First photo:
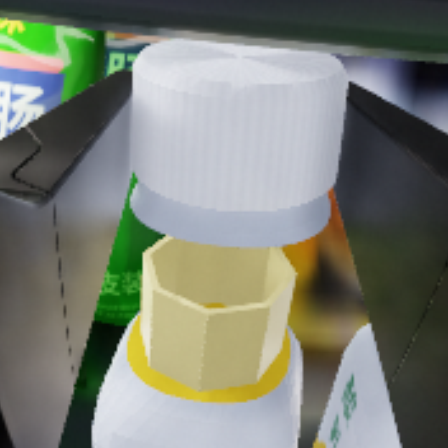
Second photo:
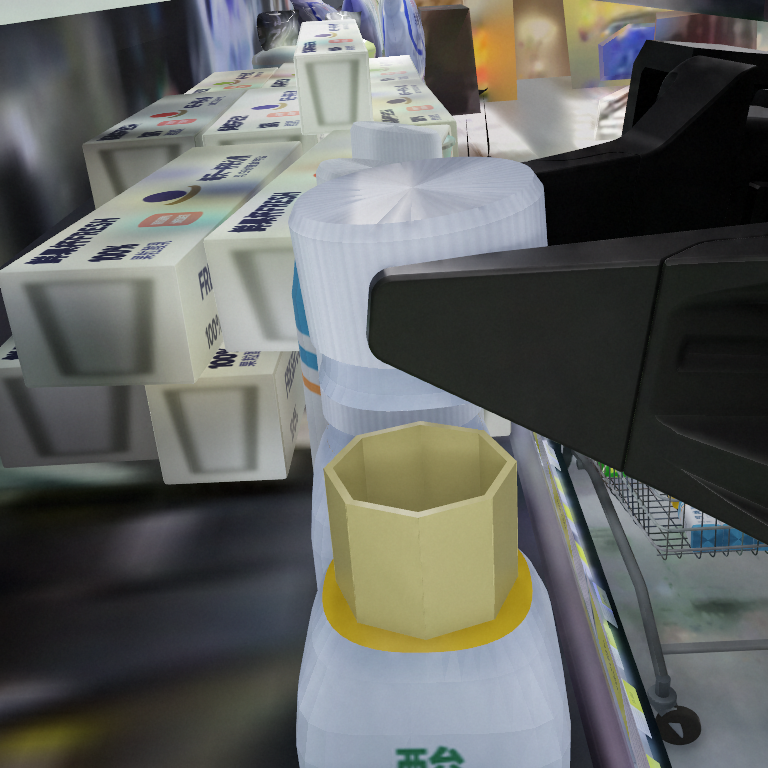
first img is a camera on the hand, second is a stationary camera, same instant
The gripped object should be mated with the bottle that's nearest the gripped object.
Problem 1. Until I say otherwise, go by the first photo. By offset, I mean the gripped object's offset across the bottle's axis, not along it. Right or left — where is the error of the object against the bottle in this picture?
Right

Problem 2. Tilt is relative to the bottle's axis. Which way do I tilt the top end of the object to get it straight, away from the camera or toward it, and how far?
Toward the camera, 4.0 degrees

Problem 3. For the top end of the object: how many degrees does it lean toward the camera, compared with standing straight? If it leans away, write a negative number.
-4.0°

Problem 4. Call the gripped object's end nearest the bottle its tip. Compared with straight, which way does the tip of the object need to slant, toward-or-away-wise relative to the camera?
Away from the camera

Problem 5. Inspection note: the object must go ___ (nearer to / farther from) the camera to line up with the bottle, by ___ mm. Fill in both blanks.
Farther from, 3 mm

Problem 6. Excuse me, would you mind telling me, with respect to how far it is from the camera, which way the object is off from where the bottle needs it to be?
Too near the camera
